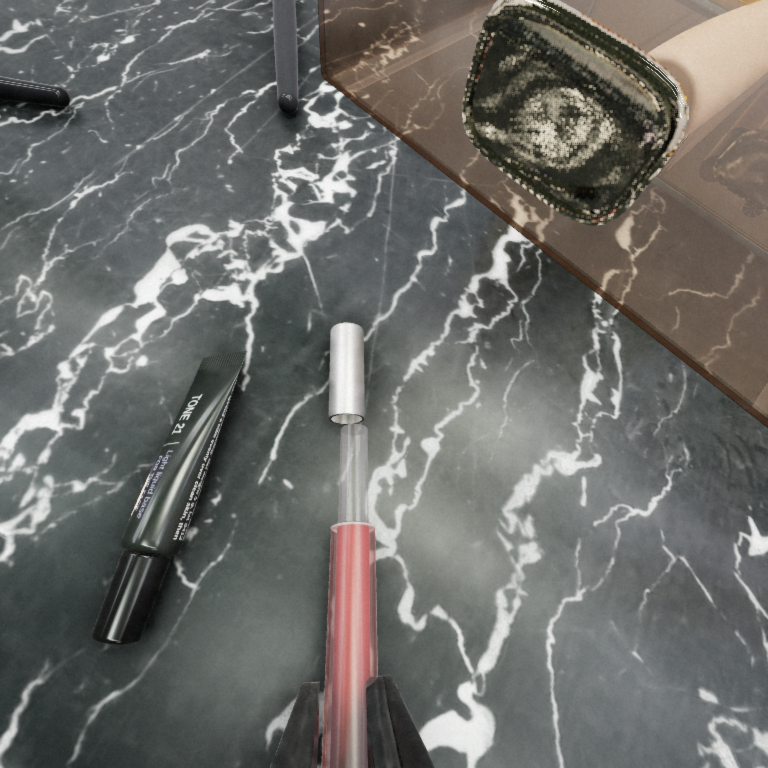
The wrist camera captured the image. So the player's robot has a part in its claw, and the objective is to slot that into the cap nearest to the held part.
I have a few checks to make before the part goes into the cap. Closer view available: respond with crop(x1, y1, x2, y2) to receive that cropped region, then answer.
crop(280, 410, 420, 550)
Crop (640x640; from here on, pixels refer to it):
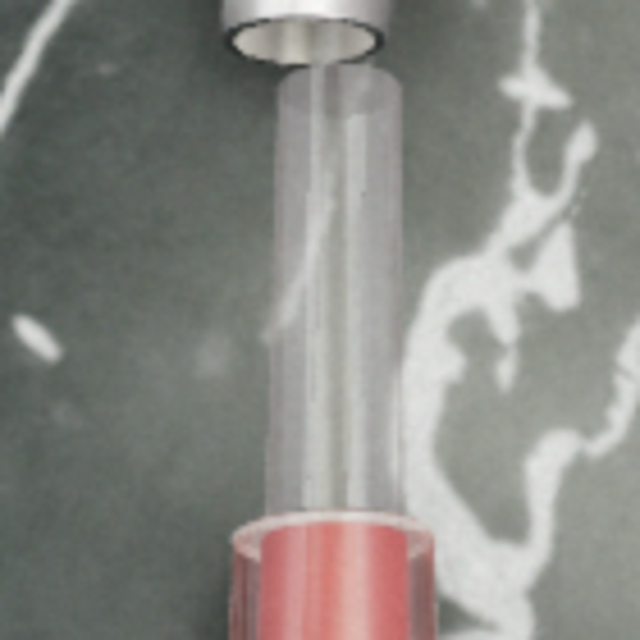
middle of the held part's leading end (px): (339, 90)
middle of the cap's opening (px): (304, 42)
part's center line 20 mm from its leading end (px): (336, 317)
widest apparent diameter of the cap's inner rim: 139 px
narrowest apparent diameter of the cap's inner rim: 43 px
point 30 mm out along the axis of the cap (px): (302, 407)
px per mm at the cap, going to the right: 11.8
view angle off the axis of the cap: 72°
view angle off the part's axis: 64°
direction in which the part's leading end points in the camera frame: [-0.03, -0.84, 0.54]
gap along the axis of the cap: 4 mm
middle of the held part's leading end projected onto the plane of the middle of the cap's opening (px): (339, 50)
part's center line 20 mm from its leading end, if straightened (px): (339, 328)
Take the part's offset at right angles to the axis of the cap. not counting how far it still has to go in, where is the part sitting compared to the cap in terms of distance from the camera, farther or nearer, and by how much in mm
farther, 2 mm
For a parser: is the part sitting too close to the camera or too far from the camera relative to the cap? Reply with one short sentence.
It is too far from the camera.
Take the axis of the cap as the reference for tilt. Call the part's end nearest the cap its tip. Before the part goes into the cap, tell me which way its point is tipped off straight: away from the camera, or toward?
Away
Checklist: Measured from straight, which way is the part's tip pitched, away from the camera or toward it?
The tip is pitched 10° away from the camera.
